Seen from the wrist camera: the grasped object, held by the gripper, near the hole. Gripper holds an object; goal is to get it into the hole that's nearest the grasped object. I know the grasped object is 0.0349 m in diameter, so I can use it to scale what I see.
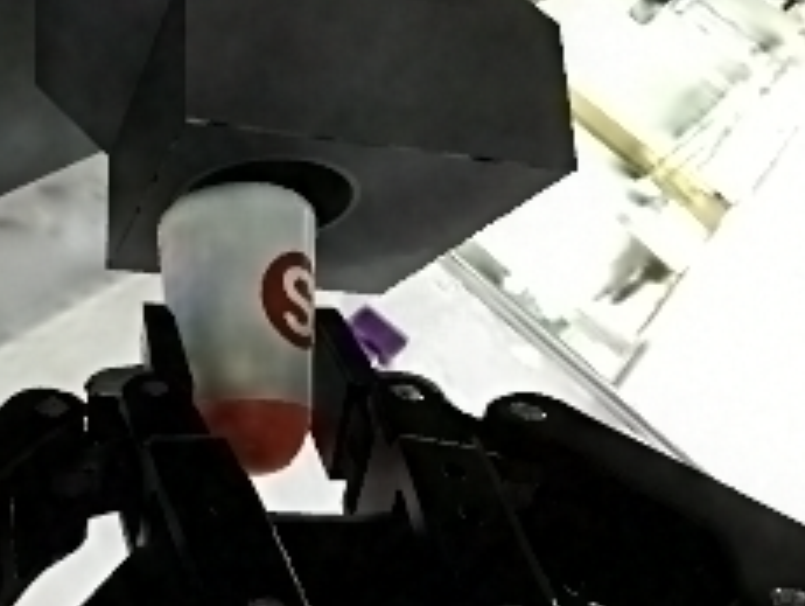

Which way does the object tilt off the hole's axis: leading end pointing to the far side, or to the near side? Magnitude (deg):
Near side, 1 deg
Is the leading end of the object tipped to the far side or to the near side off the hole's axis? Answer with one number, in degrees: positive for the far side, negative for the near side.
-1
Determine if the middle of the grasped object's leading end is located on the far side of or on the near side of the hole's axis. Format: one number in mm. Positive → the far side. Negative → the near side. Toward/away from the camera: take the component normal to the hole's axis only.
-3
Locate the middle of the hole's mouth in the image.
(263, 205)
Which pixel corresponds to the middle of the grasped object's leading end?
(234, 214)
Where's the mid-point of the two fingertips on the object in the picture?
(232, 341)
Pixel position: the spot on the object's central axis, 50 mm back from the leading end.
(241, 430)
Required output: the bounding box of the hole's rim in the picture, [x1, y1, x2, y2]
[177, 159, 352, 242]
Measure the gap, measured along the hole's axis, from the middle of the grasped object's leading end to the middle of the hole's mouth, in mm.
3 mm
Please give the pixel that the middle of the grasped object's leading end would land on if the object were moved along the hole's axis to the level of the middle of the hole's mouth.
(234, 201)
